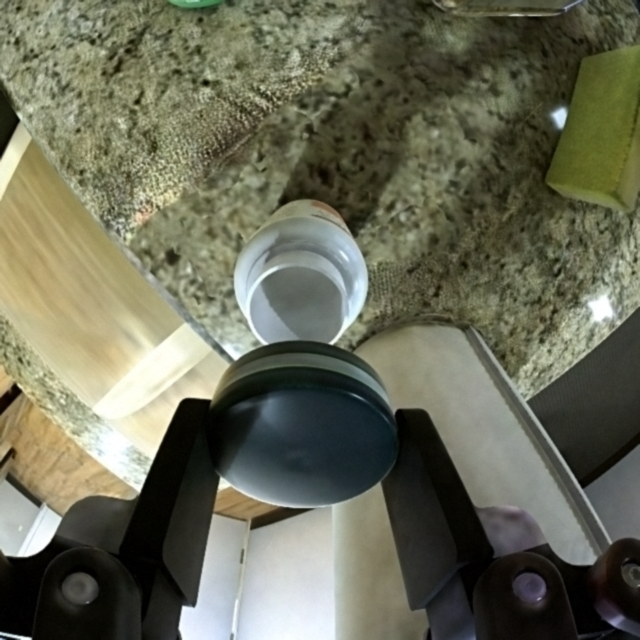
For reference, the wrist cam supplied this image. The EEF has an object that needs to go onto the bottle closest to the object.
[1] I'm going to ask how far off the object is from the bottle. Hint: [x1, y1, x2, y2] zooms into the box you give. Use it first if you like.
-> [140, 200, 460, 520]
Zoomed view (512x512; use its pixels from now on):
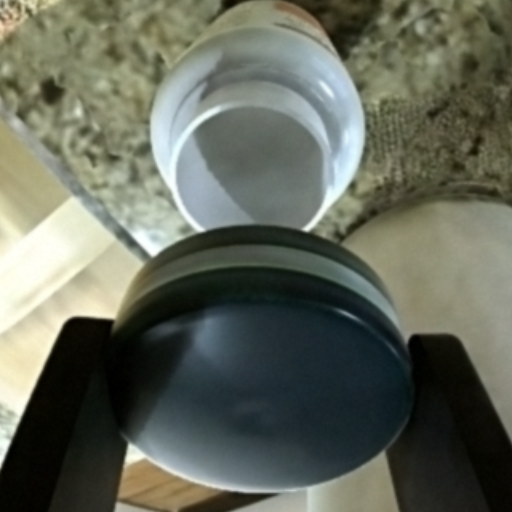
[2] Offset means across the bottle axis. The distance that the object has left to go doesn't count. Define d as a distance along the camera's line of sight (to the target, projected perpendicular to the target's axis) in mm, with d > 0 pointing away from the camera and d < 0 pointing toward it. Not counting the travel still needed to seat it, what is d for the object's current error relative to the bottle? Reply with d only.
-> 9.5
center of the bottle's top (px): [251, 180]
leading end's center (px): [258, 344]
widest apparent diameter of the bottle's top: 166 px
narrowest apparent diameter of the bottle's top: 150 px
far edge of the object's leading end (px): [251, 429]
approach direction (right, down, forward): [-0.01, -0.44, 0.90]
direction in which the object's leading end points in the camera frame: [-0.02, -0.44, 0.90]
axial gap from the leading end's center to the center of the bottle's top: 34.3 mm
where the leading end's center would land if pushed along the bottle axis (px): [264, 224]
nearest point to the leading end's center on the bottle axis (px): [238, 290]
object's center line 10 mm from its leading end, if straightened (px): [256, 396]
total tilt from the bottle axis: 0°
